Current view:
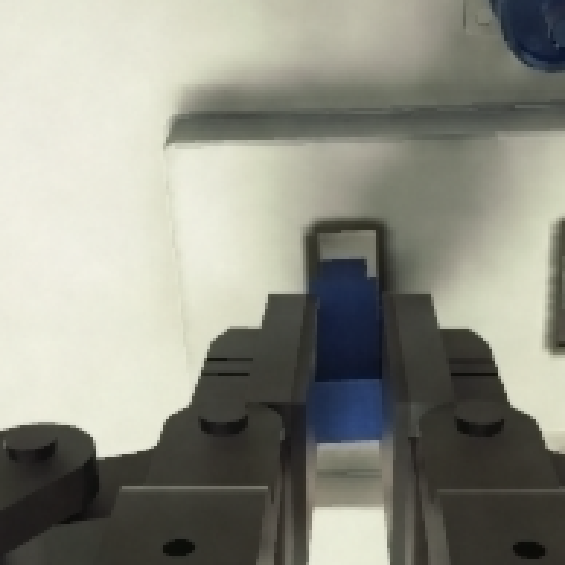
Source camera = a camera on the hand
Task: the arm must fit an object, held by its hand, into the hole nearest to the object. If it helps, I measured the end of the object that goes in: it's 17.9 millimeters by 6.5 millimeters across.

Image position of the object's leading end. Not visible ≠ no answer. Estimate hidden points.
(349, 312)

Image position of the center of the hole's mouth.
(349, 293)

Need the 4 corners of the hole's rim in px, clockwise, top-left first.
(318, 233), (378, 232), (378, 349), (322, 350)

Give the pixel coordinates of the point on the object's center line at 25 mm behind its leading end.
(348, 406)

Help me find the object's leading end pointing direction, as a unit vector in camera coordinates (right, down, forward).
[0.03, -0.53, 0.85]

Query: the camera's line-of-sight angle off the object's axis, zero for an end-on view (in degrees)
28.7°

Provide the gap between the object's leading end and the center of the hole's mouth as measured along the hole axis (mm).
3.2 mm

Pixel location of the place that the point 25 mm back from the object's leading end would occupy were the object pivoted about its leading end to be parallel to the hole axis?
(348, 408)

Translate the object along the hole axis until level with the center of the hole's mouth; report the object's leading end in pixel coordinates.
(349, 302)

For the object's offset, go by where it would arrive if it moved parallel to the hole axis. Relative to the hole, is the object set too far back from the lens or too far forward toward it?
Too far back from the lens, 1.5 mm.

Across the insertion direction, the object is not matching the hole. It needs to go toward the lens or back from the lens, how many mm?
Toward the lens, 1.5 mm.

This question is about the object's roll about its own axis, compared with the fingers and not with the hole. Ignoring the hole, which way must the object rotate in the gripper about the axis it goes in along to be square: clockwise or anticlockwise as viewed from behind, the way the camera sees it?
clockwise

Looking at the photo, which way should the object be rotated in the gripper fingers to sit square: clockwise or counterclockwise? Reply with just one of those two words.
clockwise

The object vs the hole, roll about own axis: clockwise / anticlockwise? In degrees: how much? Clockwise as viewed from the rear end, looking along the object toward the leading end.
anticlockwise, 4.0°

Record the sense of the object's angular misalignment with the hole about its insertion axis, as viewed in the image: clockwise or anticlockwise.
anticlockwise
